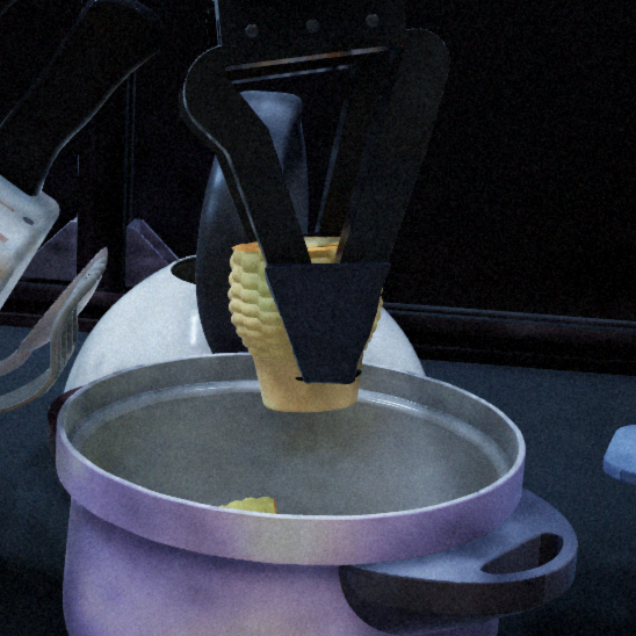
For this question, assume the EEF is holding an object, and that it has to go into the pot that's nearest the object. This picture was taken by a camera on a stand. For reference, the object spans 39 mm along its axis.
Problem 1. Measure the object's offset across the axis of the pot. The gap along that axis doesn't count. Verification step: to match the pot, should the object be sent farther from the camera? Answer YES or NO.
YES

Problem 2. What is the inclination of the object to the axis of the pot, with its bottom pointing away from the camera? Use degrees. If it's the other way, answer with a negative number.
-7

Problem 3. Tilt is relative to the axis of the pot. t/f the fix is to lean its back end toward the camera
true

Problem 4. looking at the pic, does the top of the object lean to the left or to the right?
left

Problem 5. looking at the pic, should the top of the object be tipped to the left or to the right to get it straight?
right
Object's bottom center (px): (310, 403)
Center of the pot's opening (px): (291, 427)
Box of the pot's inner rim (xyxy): [65, 361, 518, 515]
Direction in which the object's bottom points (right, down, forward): [0.05, 0.99, 0.11]
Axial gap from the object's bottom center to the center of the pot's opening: 7.6 mm
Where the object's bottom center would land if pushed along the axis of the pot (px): (308, 433)
